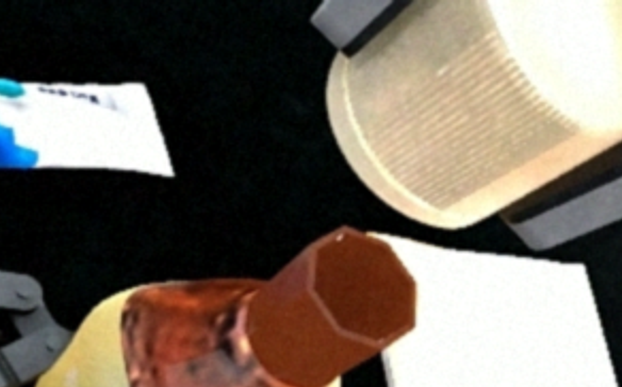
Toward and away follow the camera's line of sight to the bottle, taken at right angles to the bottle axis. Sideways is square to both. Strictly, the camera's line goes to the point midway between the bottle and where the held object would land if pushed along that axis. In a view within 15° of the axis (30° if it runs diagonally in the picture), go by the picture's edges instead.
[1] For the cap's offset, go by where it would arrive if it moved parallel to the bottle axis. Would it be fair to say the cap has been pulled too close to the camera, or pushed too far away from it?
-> pulled

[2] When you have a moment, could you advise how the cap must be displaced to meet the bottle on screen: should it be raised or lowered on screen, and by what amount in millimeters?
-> Lowered, 14.6 mm

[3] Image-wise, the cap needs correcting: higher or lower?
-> Lower

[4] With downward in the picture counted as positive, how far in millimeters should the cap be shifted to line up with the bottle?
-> +14.6 mm

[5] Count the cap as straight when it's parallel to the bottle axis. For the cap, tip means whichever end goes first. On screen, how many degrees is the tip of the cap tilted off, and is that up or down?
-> 8°, up

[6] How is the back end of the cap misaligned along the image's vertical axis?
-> Tilted down
